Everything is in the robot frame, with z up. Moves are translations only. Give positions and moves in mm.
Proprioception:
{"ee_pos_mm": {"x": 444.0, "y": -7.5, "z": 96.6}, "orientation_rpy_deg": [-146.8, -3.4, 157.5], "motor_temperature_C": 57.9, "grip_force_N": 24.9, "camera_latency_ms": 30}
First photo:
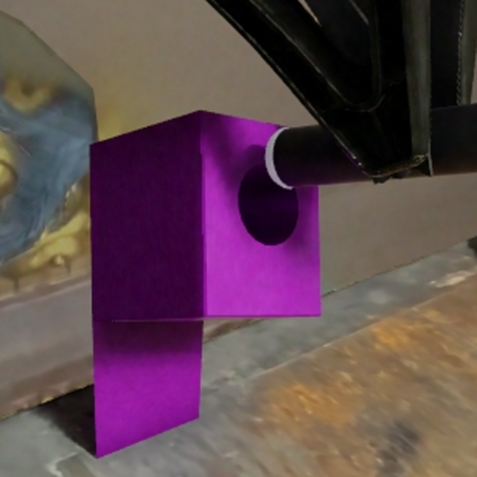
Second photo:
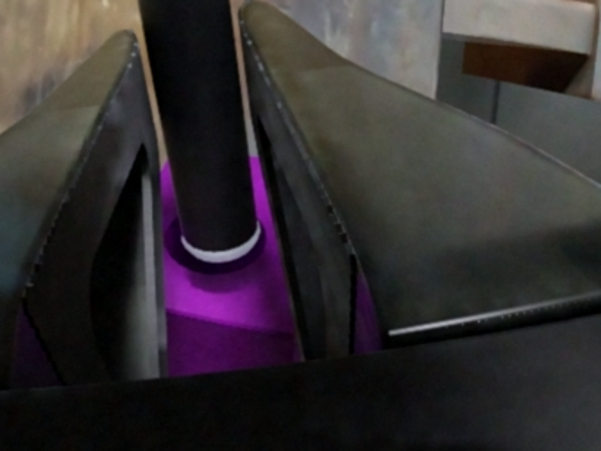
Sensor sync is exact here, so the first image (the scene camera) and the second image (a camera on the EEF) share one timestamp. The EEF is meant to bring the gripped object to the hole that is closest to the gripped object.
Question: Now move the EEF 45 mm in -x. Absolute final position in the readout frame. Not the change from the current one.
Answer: {"x": 399.0, "y": -7.5, "z": 96.6}
